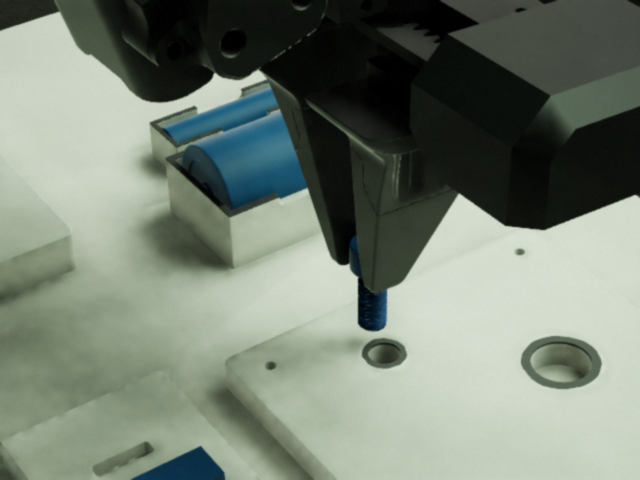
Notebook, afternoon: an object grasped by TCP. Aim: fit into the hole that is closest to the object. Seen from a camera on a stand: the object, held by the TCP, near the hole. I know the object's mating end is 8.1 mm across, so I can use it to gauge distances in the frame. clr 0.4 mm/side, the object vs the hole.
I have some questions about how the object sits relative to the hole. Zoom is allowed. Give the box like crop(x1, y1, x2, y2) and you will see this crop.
crop(330, 290, 460, 420)
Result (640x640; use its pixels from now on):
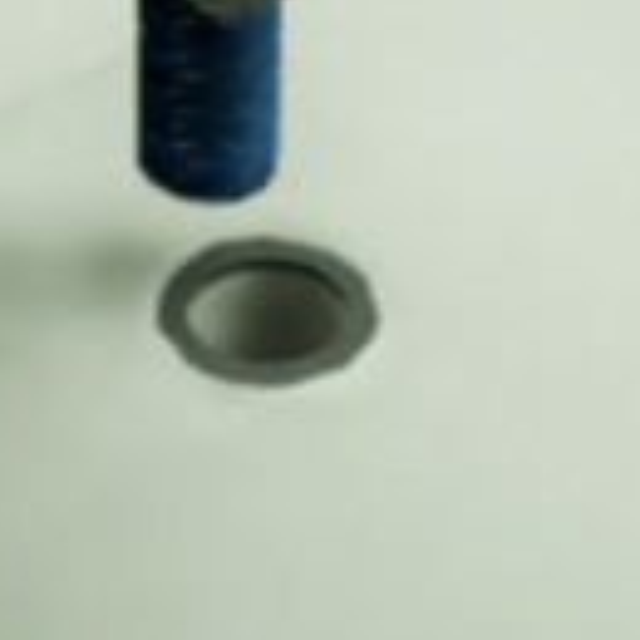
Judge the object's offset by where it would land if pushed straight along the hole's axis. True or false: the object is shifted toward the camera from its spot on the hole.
False
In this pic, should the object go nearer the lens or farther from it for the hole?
Nearer
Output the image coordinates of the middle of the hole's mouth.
(268, 310)
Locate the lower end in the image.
(208, 164)
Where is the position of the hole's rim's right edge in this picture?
(348, 310)
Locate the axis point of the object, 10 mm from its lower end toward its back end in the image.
(209, 27)
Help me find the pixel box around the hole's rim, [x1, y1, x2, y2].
[188, 259, 347, 363]
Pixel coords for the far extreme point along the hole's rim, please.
(267, 258)
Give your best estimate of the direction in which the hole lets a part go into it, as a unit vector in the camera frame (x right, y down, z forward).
[0.02, 0.80, 0.60]
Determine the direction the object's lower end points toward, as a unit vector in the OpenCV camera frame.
[0.01, 0.80, 0.59]
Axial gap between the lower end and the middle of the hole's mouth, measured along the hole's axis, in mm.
6.5 mm
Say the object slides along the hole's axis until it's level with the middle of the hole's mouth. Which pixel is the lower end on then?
(208, 250)
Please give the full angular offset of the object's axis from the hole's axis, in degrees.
0.8°
